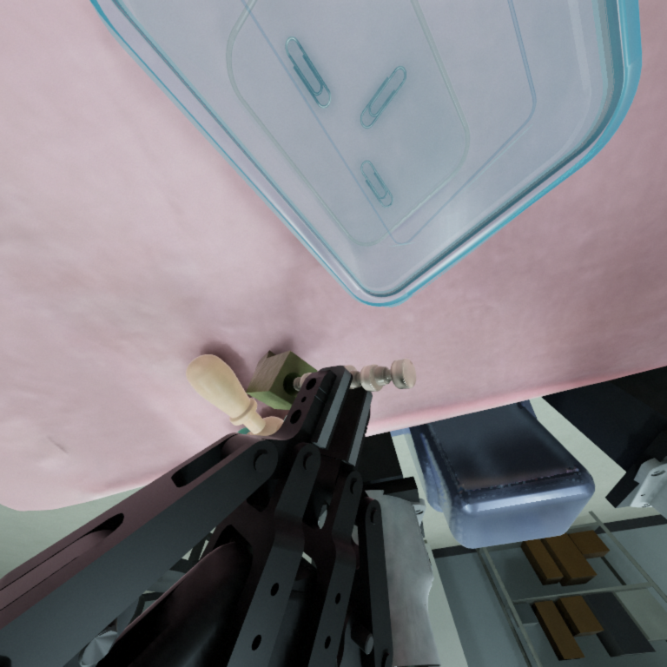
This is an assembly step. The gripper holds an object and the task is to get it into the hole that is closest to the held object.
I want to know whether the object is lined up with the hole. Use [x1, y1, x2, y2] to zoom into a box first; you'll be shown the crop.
[230, 330, 330, 430]
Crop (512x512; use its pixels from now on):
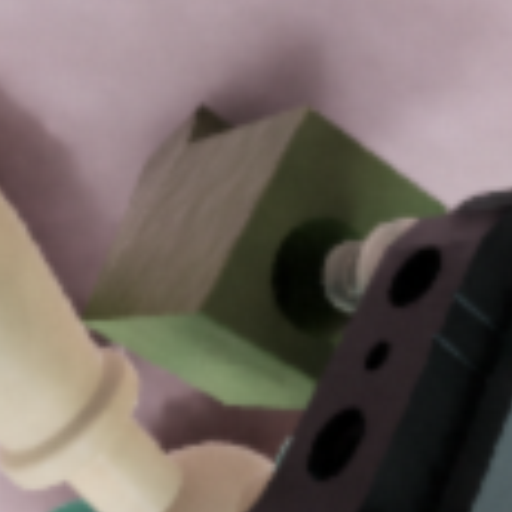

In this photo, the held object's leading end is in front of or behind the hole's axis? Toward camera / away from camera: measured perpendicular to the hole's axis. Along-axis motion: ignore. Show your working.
Leading end at (346,277), hole at (325,276)
Gap along the axis ≈ 2.5 mm
Pushed straight in, it lands at (336,278)
Its miss has a component of 11.5 px away from the viewer
Scale that way ≈ 6.46 px/mm
Offset = 11.5 / 6.46 = 1.8 mm
Answer: Behind

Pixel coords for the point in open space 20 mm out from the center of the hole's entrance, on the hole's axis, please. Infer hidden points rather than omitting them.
(411,266)

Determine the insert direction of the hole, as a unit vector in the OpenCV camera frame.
[-0.66, 0.23, 0.72]

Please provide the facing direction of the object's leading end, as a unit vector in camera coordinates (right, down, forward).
[-0.70, 0.21, 0.68]
